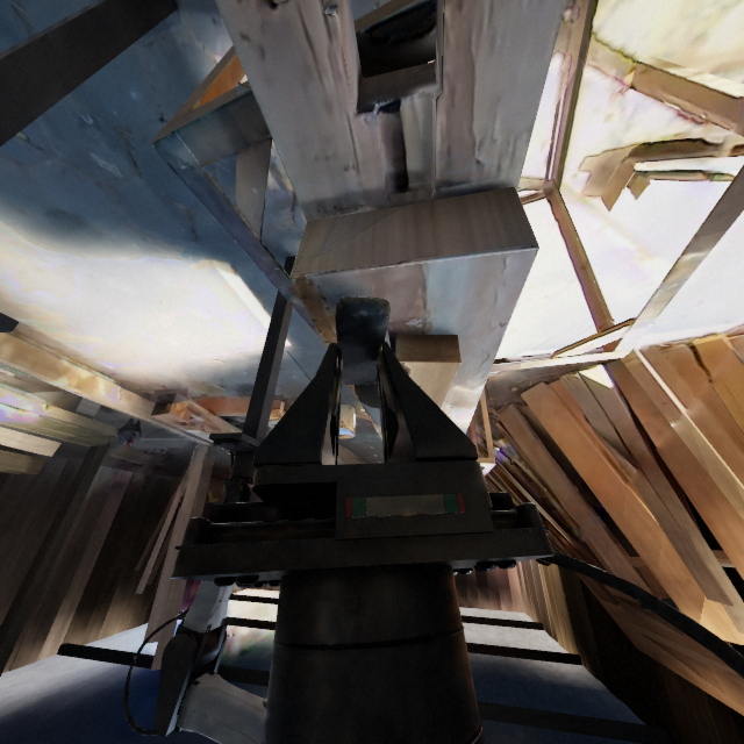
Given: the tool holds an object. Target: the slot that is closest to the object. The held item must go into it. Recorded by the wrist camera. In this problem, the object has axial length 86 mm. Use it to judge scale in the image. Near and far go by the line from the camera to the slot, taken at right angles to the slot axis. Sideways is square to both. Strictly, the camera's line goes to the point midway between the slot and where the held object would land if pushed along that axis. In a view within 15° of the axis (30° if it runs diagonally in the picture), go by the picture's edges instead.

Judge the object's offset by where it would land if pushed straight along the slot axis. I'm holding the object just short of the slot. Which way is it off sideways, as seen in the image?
Left.

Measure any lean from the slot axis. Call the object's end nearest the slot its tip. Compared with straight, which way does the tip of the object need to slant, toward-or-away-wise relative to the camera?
Toward the camera

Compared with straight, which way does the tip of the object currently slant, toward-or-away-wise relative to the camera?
Away from the camera

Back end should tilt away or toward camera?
away

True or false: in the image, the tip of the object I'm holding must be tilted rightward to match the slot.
True

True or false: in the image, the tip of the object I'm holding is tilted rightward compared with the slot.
False

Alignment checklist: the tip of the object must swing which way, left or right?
right
